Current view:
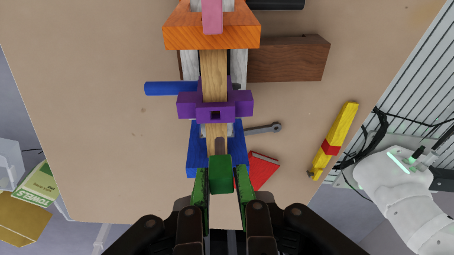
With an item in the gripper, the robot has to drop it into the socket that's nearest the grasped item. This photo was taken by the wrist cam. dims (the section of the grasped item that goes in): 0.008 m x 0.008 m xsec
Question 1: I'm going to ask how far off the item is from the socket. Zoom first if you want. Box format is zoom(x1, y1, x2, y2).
zoom(180, 90, 280, 190)
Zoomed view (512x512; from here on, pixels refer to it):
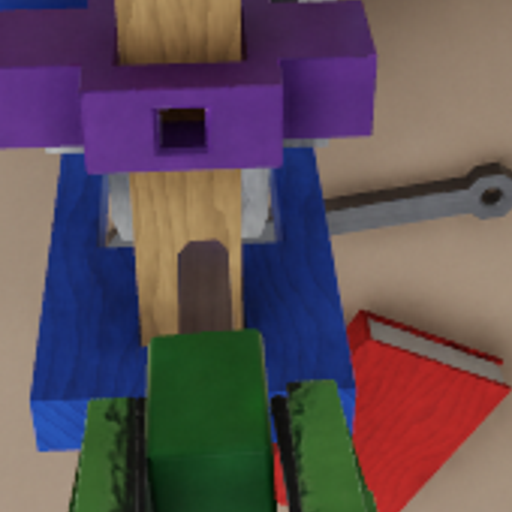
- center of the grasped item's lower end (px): (204, 251)
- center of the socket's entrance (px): (182, 131)
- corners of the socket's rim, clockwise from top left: (155, 110), (208, 108), (209, 151), (157, 153)
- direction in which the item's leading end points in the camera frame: [-0.05, -0.55, 0.83]
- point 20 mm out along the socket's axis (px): (183, 199)
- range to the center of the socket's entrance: 20.7 cm
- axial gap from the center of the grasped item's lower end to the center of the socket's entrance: 27 mm
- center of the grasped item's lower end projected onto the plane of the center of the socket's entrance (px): (200, 154)
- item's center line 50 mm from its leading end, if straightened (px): (213, 502)
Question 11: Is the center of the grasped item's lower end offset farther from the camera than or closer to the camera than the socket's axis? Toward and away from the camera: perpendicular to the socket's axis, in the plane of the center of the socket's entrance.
farther
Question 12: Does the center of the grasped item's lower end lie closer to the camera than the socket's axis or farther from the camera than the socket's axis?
farther
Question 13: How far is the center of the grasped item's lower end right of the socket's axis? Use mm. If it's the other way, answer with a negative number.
3
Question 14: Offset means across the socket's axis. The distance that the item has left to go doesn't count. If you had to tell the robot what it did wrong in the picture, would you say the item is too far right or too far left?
I'd say it's too far right.
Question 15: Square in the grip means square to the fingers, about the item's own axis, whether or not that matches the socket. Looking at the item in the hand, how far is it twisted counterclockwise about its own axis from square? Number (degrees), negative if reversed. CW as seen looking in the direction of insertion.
2
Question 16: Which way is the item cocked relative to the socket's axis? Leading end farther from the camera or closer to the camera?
farther
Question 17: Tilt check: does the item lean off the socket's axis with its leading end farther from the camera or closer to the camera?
farther
